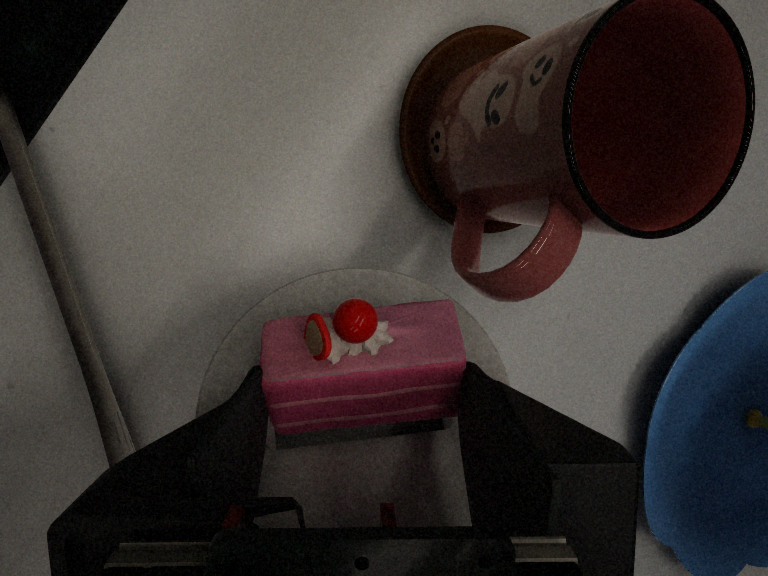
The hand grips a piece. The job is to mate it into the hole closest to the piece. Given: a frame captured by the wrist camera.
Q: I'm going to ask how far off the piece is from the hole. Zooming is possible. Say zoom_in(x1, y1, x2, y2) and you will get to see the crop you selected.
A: zoom_in(200, 170, 550, 520)
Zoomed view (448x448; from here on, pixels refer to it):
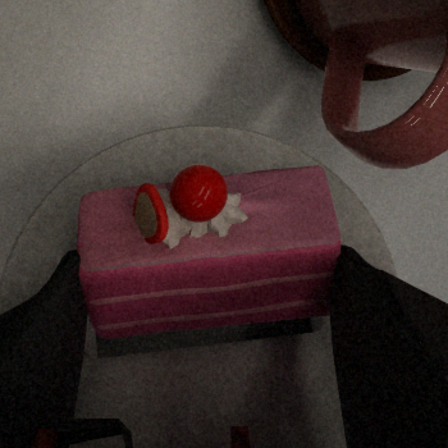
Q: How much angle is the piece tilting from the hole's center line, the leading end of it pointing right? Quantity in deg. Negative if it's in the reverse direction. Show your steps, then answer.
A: Leading end at (210, 285)
30 mm back along its center line: (202, 226)
If it were straight, that would be at (208, 246)
The difference has a component of 4.5 px left
At about 3.95 px/mm, that's 4.5 / 3.95 = 1.1 mm
Its rear end leans asin(1.1 / 30) = 2° that way, so its leading end points right
Answer: 2
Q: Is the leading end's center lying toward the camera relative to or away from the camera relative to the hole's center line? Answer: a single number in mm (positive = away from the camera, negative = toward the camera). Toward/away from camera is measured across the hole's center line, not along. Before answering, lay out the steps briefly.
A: Leading end at (210, 285), hole at (199, 294)
Gap along the axis ≈ 4.1 mm
Pushed straight in, it lands at (211, 289)
Its miss has a component of 3.6 px away from the camera
Scale that way ≈ 3.29 px/mm
Offset = 3.6 / 3.29 = 1.1 mm
Answer: 1.1
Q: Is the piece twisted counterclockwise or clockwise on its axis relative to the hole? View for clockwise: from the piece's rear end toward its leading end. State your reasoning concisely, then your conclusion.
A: Across its leading end, its midline runs from (94, 300) to (325, 270)
Matched to the hole, that would run from (94, 303) to (324, 267)
So it's rolled about 2° clockwise
Answer: Clockwise
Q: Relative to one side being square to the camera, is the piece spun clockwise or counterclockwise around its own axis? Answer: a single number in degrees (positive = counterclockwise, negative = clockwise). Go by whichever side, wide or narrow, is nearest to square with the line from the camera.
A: -2
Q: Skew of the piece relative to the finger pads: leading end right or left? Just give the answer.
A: Right
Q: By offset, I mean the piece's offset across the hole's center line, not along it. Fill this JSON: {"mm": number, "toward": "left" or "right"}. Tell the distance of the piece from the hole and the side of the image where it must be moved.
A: {"mm": 3.5, "toward": "left"}
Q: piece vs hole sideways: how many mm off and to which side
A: 3.5 mm, right
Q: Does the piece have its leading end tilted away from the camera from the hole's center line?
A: No
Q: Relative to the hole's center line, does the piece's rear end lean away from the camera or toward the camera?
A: Away
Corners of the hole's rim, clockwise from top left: (78, 262), (305, 231), (327, 329), (82, 367)
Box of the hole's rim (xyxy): [78, 231, 327, 367]
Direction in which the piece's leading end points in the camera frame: [0.04, 0.65, 0.76]
